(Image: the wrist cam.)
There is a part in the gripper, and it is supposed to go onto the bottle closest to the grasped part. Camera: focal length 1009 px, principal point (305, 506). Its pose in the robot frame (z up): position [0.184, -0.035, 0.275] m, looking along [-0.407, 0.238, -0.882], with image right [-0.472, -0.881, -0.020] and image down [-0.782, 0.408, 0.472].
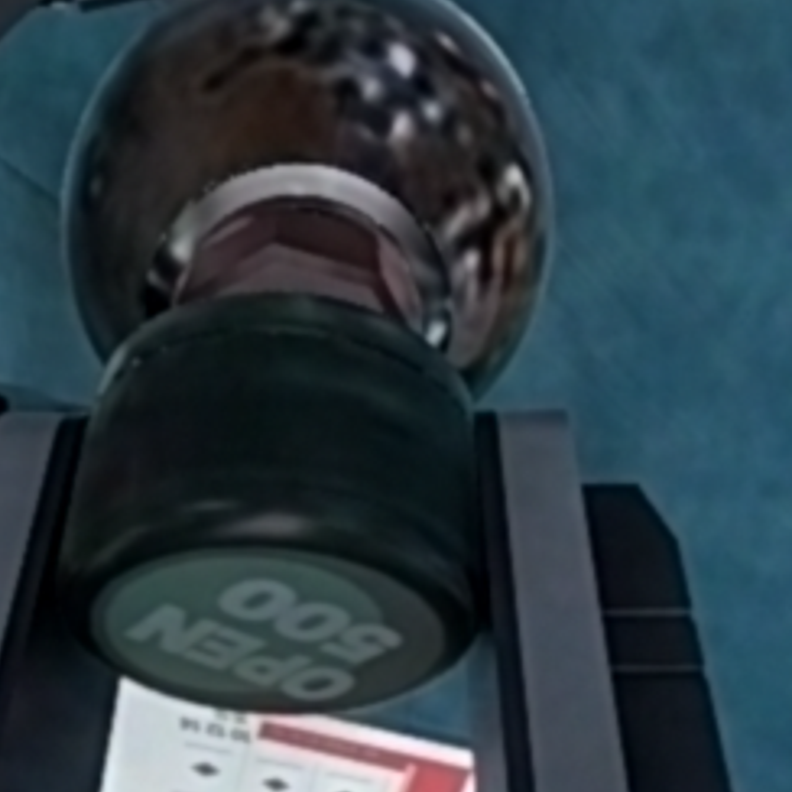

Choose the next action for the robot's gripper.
Tilt the part's tail end 27° closer to the camera, pivoting on its leading end. Then guide it straight on.
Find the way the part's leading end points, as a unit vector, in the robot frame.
[0.38, -0.24, -0.89]
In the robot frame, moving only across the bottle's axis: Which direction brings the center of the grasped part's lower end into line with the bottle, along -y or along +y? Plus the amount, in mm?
-y, 0.2 mm
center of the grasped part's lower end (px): (284, 427)
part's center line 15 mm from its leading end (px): (272, 591)
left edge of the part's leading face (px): (97, 411)
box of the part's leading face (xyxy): [98, 287, 473, 530]
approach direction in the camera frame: [0.02, -0.47, 0.88]
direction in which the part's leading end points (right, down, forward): [0.05, -0.82, 0.57]
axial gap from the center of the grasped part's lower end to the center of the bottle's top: 10.2 mm
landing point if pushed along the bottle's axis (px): (289, 380)
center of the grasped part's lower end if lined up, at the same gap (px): (288, 430)
